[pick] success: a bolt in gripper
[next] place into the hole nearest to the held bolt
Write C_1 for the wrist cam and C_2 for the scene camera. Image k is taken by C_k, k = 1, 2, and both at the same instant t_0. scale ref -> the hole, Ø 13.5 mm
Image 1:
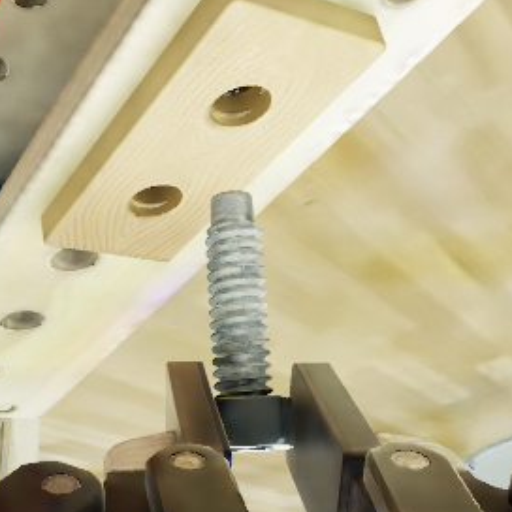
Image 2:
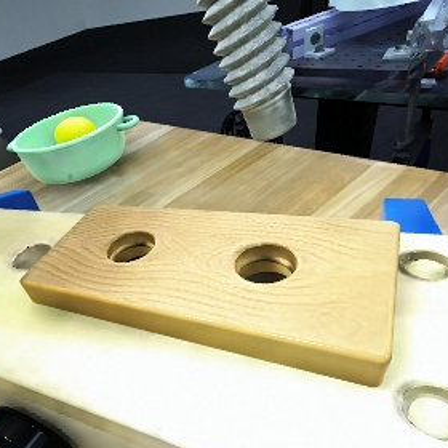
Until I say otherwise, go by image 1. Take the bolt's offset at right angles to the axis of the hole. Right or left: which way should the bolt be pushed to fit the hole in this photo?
It should be pushed to the right.
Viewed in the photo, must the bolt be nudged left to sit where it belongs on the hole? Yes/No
No
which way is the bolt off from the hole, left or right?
left
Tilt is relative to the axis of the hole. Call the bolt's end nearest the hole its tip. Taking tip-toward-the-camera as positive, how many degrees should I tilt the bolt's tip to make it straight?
-12 degrees
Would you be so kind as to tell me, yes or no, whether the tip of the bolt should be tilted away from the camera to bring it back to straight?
Yes
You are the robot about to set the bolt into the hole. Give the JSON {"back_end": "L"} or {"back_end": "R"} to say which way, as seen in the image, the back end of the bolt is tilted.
{"back_end": "L"}
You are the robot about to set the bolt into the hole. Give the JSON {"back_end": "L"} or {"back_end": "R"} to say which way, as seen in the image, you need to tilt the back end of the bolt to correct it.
{"back_end": "R"}
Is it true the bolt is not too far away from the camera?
Yes
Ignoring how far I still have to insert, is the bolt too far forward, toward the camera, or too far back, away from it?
It's too far forward.
